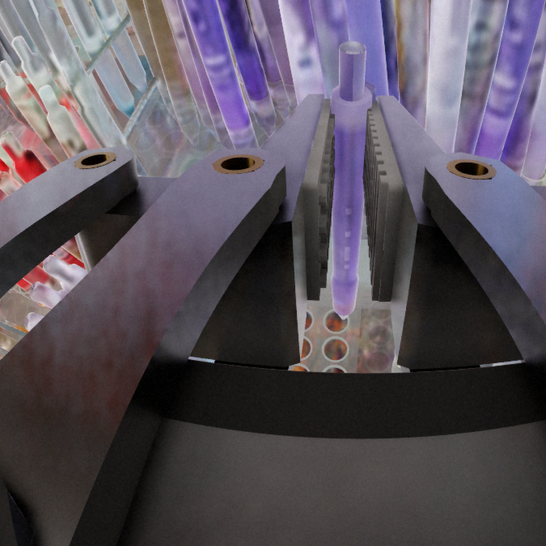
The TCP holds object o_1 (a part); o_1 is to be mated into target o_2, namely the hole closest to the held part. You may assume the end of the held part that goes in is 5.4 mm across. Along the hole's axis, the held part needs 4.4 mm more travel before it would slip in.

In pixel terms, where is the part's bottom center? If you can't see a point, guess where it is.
[343, 318]

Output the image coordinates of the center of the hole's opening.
[336, 321]

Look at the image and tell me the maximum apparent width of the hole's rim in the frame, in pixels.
23 px

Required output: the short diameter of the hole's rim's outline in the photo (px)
21 px

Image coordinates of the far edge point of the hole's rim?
[334, 310]

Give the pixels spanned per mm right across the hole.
2.0

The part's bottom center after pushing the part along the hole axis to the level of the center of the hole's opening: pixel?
[343, 321]

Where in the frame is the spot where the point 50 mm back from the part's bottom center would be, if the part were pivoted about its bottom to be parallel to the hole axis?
[337, 284]

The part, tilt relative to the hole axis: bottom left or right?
left

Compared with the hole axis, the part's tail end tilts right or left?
right

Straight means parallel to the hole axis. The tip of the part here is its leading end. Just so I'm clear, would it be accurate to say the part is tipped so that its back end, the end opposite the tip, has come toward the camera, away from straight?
No
